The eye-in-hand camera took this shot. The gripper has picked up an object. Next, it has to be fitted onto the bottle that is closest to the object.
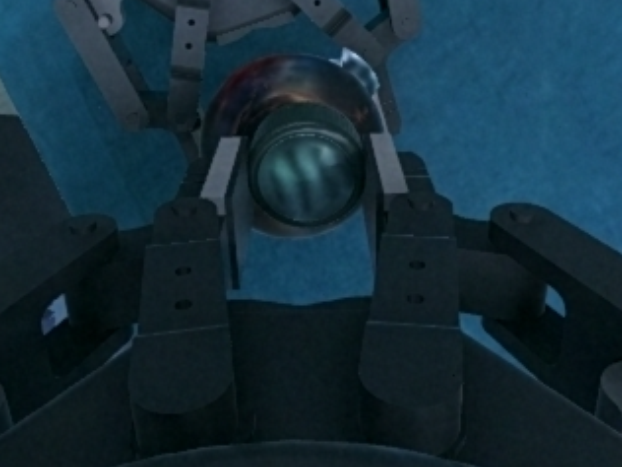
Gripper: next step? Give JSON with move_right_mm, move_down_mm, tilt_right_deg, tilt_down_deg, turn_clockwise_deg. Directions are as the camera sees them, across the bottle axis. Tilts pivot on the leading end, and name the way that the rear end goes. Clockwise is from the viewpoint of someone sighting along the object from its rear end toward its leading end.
{"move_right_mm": -6.3, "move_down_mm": -0.4, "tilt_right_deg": -1, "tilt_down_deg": -23, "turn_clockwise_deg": 0}

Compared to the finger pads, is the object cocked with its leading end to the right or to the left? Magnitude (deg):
0°

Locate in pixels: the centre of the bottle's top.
(284, 149)

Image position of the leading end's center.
(306, 152)

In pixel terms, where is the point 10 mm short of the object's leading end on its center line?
(306, 168)

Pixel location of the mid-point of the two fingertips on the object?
(306, 181)

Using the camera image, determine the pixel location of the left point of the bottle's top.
(239, 149)

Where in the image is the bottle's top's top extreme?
(284, 104)

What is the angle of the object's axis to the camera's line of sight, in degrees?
24

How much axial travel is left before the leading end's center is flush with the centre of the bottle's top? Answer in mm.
Hard to tell from nearly end-on: probably 8 to 29 mm. A side view would settle it.

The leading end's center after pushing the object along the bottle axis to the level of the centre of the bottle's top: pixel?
(307, 151)

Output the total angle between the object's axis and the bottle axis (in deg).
23
